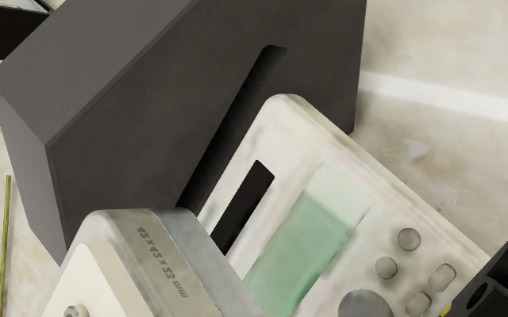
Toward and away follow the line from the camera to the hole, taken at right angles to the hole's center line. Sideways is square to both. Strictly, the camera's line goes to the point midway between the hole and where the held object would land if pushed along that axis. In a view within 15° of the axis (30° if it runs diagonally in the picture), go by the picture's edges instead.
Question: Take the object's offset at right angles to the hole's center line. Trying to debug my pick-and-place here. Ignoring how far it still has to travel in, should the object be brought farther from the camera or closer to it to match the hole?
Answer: Farther
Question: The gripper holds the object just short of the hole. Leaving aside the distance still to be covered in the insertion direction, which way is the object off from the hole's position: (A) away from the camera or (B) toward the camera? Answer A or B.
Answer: B
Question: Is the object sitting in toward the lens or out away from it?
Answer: in
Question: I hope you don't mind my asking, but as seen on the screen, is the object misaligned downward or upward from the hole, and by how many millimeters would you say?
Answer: Downward, 8 mm
